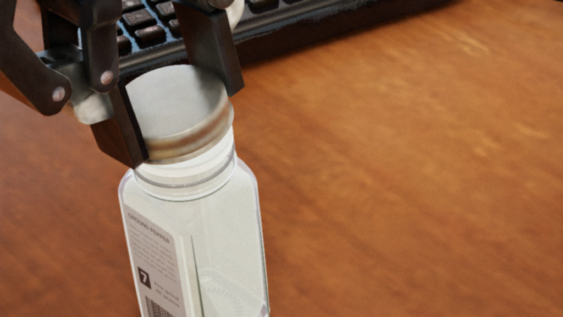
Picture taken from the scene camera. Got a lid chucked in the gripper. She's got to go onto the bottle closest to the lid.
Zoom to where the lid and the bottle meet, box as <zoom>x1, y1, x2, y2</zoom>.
<zoom>80, 10, 300, 230</zoom>
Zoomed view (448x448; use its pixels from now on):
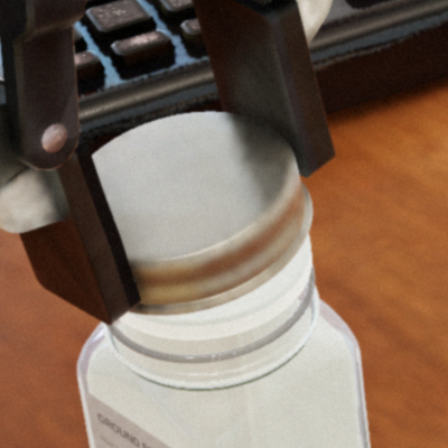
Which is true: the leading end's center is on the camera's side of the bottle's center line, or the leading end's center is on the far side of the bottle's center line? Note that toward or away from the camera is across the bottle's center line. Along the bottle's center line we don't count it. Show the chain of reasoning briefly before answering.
Leading end at (192, 234), bottle at (202, 249)
Gap along the axis ≈ 5.0 mm
Pushed straight on, it lands at (195, 255)
Its miss has a component of 5.4 px towards the camera
Scale that way ≈ 3.46 px/mm
Offset = 5.4 / 3.46 = 1.6 mm
So: Camera's side
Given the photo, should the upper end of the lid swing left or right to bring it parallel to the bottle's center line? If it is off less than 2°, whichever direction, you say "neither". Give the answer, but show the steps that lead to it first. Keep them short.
Leading end at (192, 234)
10 mm back along its center line: (179, 191)
If it were straight, that would be at (186, 191)
The difference has a component of 6.7 px left
At about 5.62 px/mm, that's 6.7 / 5.62 = 1.2 mm
Its upper end leans asin(1.2 / 10) = 7° that way, so its leading end points right
So: Right
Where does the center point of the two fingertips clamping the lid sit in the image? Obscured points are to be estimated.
(189, 231)
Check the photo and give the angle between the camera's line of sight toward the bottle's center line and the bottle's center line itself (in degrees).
51°
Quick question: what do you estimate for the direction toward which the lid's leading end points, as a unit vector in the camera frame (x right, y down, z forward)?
[0.18, 0.74, 0.65]
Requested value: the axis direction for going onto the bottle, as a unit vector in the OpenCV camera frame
[0.06, 0.76, 0.65]
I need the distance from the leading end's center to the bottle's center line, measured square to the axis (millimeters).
2.0 mm
